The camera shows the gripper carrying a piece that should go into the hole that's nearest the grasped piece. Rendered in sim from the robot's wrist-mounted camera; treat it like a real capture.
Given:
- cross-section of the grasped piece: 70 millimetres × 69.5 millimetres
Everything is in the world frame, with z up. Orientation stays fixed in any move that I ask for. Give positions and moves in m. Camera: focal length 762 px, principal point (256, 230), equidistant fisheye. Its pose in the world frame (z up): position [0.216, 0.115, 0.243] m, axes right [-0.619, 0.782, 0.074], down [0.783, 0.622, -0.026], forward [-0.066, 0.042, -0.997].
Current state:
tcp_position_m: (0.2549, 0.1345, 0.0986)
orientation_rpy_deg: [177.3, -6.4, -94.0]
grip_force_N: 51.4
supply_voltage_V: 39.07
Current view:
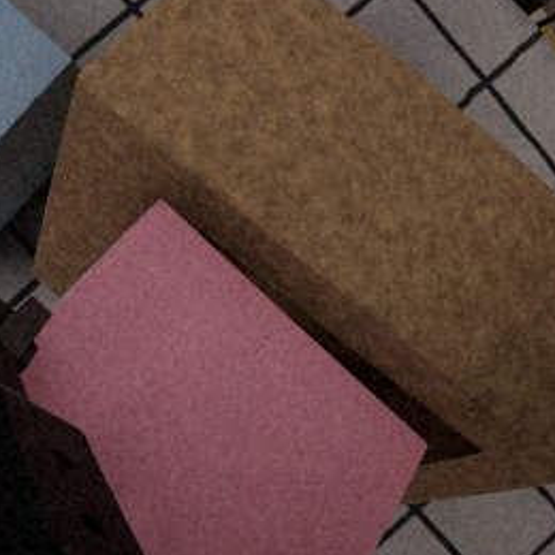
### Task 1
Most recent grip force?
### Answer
51.4 N

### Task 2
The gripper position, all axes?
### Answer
(0.2549, 0.1345, 0.0986)

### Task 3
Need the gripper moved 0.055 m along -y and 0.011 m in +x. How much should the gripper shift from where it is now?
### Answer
(0.0110, -0.0550, 0.0000)
